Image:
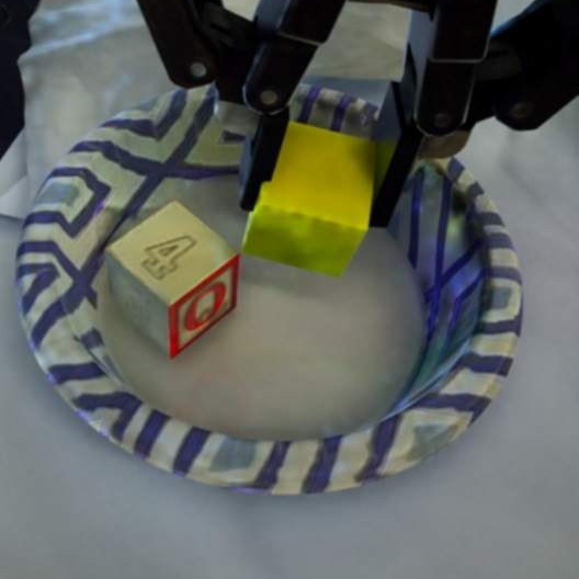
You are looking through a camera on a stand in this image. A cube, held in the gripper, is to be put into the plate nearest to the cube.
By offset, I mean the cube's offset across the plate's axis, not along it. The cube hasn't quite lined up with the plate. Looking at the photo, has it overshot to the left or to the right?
It has overshot to the right.

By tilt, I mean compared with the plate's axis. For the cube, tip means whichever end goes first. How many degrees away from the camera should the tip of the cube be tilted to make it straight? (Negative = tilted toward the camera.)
-8°

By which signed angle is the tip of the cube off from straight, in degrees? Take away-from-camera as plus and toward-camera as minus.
+8°

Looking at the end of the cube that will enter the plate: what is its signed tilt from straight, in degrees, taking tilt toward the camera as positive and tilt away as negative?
-8°

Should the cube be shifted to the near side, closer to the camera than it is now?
Yes

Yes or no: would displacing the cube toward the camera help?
Yes

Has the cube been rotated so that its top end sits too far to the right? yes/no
yes

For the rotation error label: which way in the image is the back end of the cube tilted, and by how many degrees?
Right, 8°

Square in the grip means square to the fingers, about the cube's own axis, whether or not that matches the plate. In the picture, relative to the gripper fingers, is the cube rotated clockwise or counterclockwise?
It's rotated clockwise.

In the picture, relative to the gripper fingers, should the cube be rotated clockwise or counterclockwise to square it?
It should be rotated counterclockwise.

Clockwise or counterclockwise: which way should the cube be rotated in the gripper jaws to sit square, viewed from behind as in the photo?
Counterclockwise
